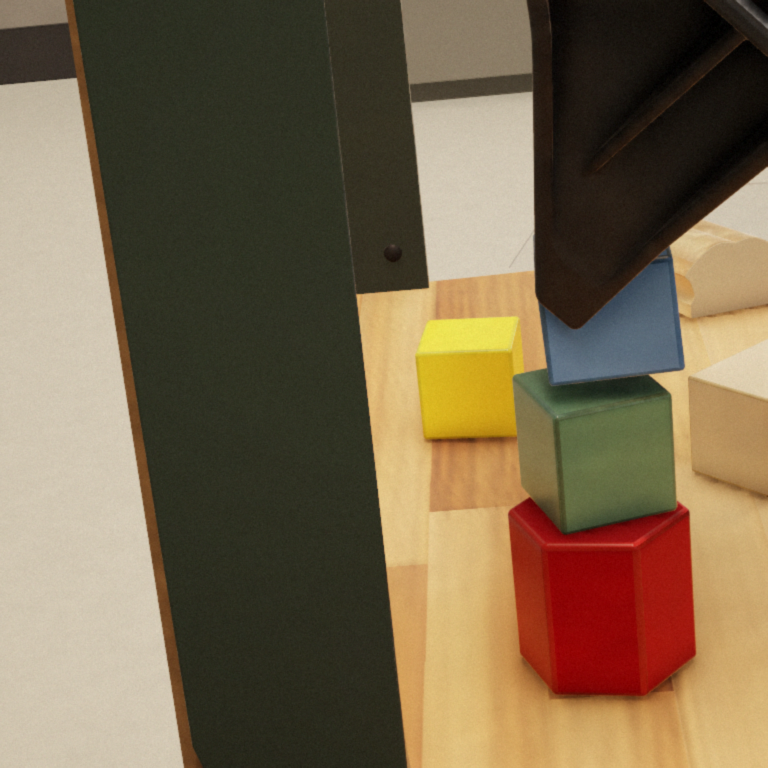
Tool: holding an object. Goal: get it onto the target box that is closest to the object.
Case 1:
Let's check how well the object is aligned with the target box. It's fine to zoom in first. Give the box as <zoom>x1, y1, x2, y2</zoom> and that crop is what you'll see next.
<zoom>448, 160, 768, 480</zoom>
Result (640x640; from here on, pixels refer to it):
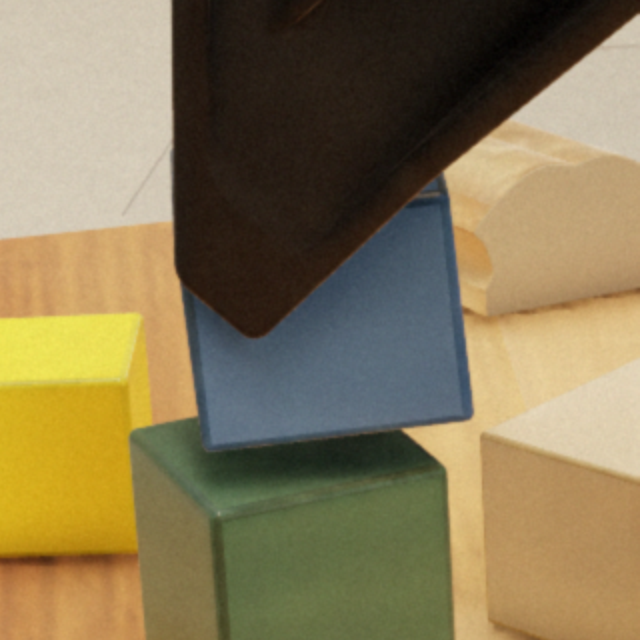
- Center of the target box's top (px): (284, 445)
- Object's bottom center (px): (332, 392)
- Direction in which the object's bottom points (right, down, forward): [0.15, 0.91, 0.38]
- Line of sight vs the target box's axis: 67.3 degrees
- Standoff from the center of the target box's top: 5 mm
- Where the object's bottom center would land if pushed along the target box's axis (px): (335, 435)
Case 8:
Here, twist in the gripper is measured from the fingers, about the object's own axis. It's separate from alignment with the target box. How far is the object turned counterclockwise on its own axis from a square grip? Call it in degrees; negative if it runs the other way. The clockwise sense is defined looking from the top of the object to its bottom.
1.3
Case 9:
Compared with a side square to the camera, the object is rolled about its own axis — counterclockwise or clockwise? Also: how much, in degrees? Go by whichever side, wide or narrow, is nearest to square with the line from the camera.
0.2 degrees counterclockwise
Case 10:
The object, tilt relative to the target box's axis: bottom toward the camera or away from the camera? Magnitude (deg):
0.4 degrees away
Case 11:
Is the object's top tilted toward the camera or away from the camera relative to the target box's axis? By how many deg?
0.4 degrees toward
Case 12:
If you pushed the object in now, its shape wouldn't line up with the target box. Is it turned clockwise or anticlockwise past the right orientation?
It's turned clockwise past it.
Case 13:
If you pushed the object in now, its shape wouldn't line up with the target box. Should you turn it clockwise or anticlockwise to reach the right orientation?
Turn it anticlockwise.
